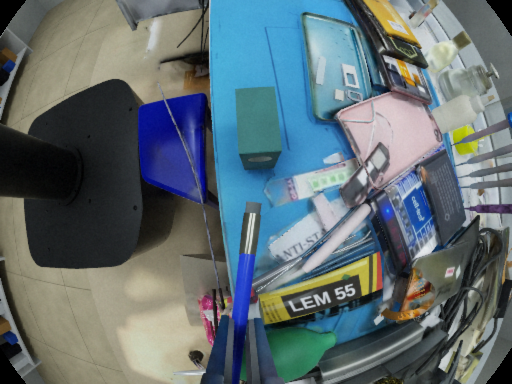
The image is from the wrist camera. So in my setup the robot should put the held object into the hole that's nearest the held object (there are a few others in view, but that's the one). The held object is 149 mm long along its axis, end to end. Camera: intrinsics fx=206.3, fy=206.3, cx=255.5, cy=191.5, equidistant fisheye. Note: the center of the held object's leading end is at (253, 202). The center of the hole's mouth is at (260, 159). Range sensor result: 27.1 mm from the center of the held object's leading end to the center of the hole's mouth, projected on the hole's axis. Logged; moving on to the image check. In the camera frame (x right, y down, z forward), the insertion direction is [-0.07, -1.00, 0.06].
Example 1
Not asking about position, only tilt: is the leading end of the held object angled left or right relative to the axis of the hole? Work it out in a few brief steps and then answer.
Leading end at (253, 202)
50 mm back along its center line: (242, 294)
If it were straight, that would be at (260, 290)
The difference has a component of 17.4 px left
At about 1.82 px/mm, that's 17.4 / 1.82 = 9.6 mm
Its back end leans asin(9.6 / 50) = 11° that way, so its leading end points right
=> right
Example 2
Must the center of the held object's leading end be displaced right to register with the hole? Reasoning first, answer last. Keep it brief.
Leading end at (253, 202), hole at (260, 159)
Gap along the axis ≈ 27.1 mm
Pushed straight in, it lands at (250, 153)
Its miss has a component of 9.3 px left
Scale that way ≈ 1.7 px/mm
Offset = 9.3 / 1.7 = 5.5 mm
=> yes
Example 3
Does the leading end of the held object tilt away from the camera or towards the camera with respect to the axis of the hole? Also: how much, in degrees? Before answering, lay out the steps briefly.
If it were straight, the held object would be seen about 89° from end-on
It's seen about 83° from end-on
Its back end leans 89 - 83 = 6° towards the camera, so its leading end points away from the camera
=> 6 deg away
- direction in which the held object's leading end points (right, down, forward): [0.12, -0.98, 0.18]
